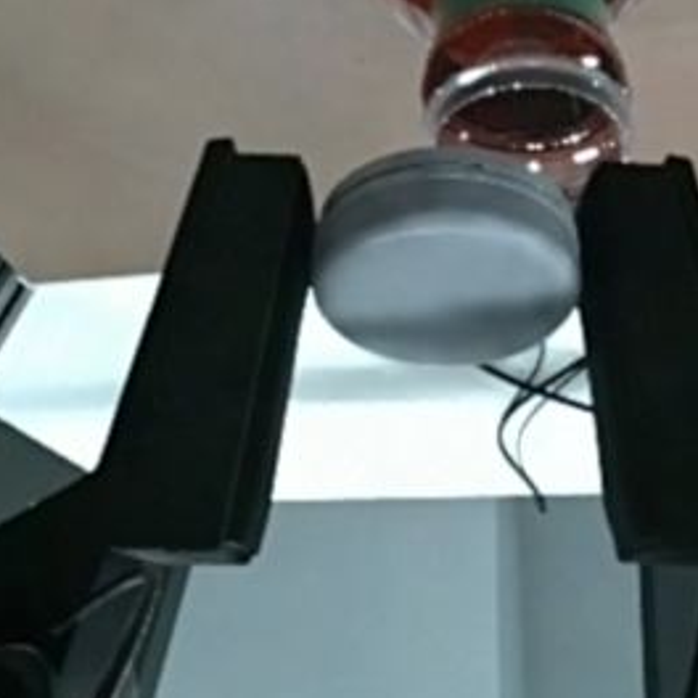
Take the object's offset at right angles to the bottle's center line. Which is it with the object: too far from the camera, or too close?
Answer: Too close to the camera, 5 mm.
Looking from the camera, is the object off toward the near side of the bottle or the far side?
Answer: Near side
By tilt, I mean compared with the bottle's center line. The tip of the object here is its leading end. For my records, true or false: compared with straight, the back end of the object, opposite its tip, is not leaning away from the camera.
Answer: True
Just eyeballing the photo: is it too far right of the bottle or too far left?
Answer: It's too far left.
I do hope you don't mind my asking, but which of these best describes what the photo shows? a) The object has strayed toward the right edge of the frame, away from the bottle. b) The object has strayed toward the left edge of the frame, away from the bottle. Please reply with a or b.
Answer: b
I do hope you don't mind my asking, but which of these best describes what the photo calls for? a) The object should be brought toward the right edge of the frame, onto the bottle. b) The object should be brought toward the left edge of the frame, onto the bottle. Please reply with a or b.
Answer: a
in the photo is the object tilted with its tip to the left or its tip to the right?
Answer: left
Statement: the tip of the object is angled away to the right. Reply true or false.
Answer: false
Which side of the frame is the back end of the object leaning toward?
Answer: Right
